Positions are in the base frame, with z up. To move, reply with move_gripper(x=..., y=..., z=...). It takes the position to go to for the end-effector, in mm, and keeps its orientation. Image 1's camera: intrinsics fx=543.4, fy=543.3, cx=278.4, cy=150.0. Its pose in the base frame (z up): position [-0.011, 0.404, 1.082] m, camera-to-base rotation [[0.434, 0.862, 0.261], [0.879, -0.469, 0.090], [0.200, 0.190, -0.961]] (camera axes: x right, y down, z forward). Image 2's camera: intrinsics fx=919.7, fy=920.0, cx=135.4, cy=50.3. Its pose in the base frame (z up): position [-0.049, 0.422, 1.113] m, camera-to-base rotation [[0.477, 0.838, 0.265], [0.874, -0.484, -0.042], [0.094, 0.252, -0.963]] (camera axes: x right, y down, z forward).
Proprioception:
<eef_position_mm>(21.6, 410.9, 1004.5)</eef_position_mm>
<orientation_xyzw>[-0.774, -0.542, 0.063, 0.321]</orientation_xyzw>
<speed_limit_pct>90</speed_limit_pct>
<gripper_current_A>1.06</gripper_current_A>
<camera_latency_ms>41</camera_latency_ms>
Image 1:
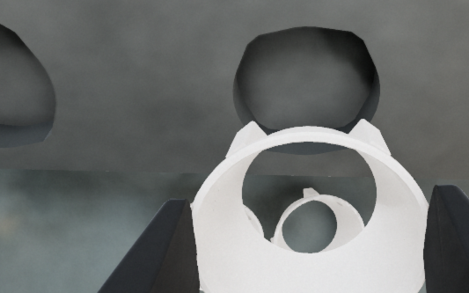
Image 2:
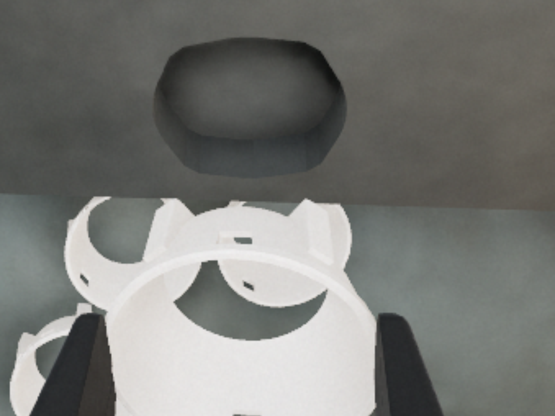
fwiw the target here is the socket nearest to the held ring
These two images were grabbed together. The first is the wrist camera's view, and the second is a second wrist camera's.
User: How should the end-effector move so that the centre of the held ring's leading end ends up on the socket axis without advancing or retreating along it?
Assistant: move_gripper(x=21.6, y=411.3, z=1004.7)
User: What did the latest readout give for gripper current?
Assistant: 1.06 A
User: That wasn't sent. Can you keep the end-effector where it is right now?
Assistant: move_gripper(x=21.6, y=410.9, z=1004.5)
